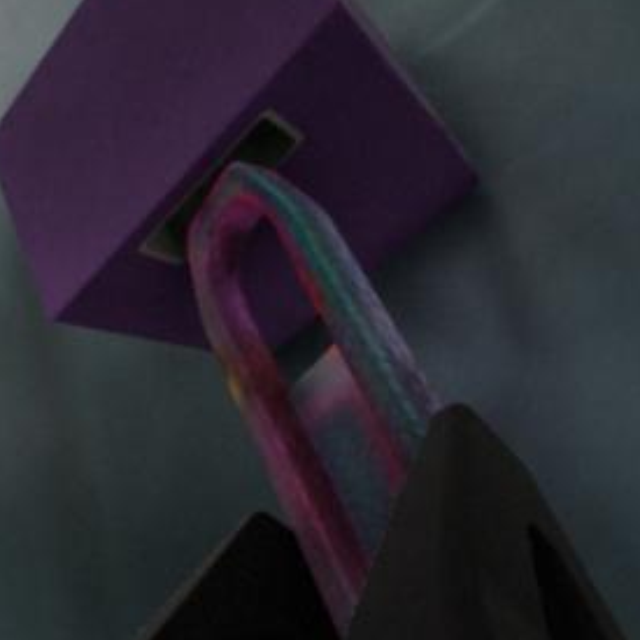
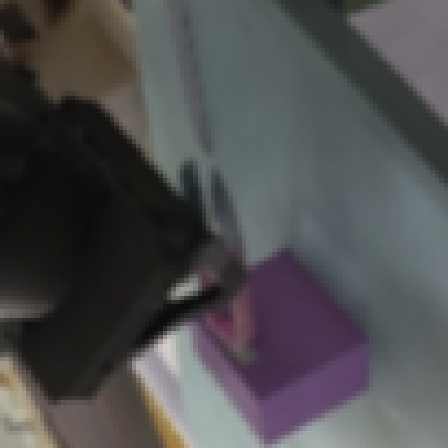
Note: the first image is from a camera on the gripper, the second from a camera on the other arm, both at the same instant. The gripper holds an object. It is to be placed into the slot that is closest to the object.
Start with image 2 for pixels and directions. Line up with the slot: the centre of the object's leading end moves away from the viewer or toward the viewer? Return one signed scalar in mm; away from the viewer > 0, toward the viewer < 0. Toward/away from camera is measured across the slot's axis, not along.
-0.4
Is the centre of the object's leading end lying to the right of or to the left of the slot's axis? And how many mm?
Right, 0.3 mm
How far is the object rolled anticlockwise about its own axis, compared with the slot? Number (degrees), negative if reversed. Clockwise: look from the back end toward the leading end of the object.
14
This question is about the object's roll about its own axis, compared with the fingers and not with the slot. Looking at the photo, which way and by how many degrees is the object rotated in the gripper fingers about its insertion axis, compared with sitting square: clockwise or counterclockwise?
counterclockwise, 11°
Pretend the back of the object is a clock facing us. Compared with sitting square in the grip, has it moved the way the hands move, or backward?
It has moved backward, 11°.
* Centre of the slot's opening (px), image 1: (218, 195)
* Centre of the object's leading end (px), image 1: (224, 201)
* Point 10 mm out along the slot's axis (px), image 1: (244, 244)
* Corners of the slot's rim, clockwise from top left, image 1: (263, 115), (298, 142), (182, 260), (142, 246)
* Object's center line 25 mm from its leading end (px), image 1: (291, 331)
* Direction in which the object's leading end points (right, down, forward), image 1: [-0.44, -0.85, 0.30]
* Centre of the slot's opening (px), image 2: (231, 339)
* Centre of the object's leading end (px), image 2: (231, 336)
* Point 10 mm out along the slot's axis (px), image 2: (228, 326)
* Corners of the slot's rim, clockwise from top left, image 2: (207, 323), (223, 314), (255, 355), (239, 364)
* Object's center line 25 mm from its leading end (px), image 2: (224, 303)
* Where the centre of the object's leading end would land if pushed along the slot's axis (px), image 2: (231, 338)
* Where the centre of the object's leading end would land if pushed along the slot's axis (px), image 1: (221, 195)
